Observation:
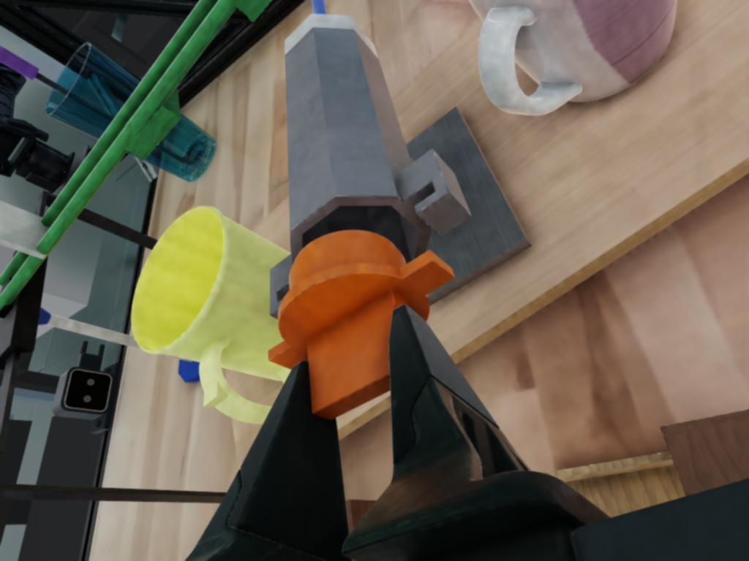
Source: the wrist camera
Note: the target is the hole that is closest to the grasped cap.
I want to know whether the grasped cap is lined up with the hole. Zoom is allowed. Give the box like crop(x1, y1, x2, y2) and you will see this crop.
crop(220, 100, 520, 400)
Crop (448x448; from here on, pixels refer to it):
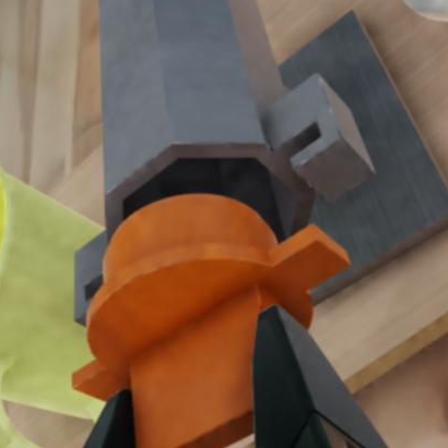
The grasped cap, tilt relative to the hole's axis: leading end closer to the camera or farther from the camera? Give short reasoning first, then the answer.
Leading end at (189, 250)
30 mm back along its center line: (207, 365)
If it were straight, that would be at (204, 361)
The difference has a component of 4.5 px farther from the camera
At about 2.91 px/mm, that's 4.5 / 2.91 = 1.5 mm
Its rear end leans asin(1.5 / 30) = 3° that way, so its leading end points closer to the camera
Answer: closer
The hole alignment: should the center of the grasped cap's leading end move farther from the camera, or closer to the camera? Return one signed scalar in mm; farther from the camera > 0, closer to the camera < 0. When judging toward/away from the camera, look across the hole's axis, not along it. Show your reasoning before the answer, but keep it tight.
Leading end at (189, 250), hole at (210, 224)
Gap along the axis ≈ 9.7 mm
Pushed straight in, it lands at (185, 219)
Its miss has a component of 8.5 px closer to the camera
Scale that way ≈ 3.07 px/mm
Offset = 8.5 / 3.07 = 2.8 mm
Answer: 2.8
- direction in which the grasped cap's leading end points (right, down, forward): [-0.15, -0.77, 0.62]
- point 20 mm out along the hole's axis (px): (220, 289)
